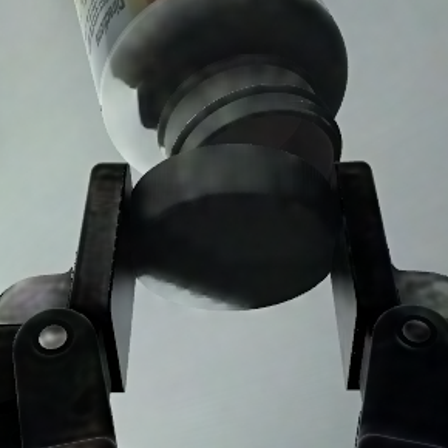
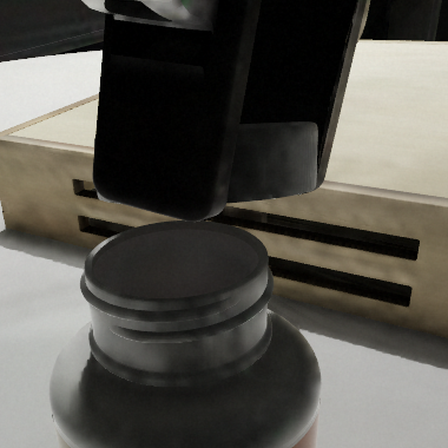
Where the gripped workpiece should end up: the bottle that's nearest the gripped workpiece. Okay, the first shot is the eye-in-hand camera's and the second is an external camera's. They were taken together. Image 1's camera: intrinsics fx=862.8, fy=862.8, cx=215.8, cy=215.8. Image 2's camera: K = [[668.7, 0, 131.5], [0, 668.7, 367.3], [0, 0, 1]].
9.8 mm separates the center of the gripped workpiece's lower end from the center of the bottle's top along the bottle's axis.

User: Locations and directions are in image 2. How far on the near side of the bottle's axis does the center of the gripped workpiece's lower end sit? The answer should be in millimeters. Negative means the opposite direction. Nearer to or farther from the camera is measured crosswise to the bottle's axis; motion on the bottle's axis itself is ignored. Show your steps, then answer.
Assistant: Image 2: leading end at [204, 190], bottle at [174, 256]
Image 1: leading end at [231, 211], bottle at [261, 176]
Let g be the gap along the axis, d the offset away from image 2's camera, and s the offset to the right in image 2
s ≈ 6.2 mm
In image 2 it looks 11.7 mm out along the axis: 0.9 g + 0.43 d - 0.01 s = 11.7
In image 1 it looks -8.1 mm across the axis (right is positive): -0.97 d - 0.25 s = -8.1
Solving: g = 9.8 mm, d = 6.8 mm
Answer: -6.8
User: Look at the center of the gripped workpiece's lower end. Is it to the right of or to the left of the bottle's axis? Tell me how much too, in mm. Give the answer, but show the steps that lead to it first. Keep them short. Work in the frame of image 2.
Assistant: Leading end at [204, 190], bottle at [174, 256]
Gap along the axis ≈ 9.8 mm
Pushed straight on, it lands at [206, 239]
Its miss has a component of 32.5 px right
Scale that way ≈ 5.21 px/mm
Offset = 32.5 / 5.21 = 6.2 mm
Answer: 6.2 mm right
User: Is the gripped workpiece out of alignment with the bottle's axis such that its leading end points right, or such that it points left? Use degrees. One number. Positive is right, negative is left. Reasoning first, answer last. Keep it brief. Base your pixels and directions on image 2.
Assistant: Leading end at [204, 190]
10 mm back along its center line: [203, 134]
If it were straight, that would be at [203, 137]
The difference has a component of 1.1 px right
At about 5.56 px/mm, that's 1.1 / 5.56 = 0.2 mm
Its tail end leans asin(0.2 / 10) = 1° that way, so its leading end points left
Answer: -1
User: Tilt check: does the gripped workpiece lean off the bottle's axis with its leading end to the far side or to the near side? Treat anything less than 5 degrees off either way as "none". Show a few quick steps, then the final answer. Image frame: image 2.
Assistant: Leading end at [204, 190]
10 mm back along its center line: [203, 134]
If it were straight, that would be at [203, 137]
The difference has a component of 4.1 px to the far side
At about 1.64 px/mm, that's 4.1 / 1.64 = 2.5 mm
Its tail end leans asin(2.5 / 10) = 14° that way, so its leading end points to the near side
Answer: Near side
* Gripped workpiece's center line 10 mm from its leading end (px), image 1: [232, 253]
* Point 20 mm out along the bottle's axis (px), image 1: [290, 246]
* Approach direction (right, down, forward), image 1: [-0.24, -0.71, 0.66]
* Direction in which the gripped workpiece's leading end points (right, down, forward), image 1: [-0.02, -0.80, 0.60]
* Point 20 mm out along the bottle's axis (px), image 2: [168, 150]
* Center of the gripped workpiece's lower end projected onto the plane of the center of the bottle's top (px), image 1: [218, 177]
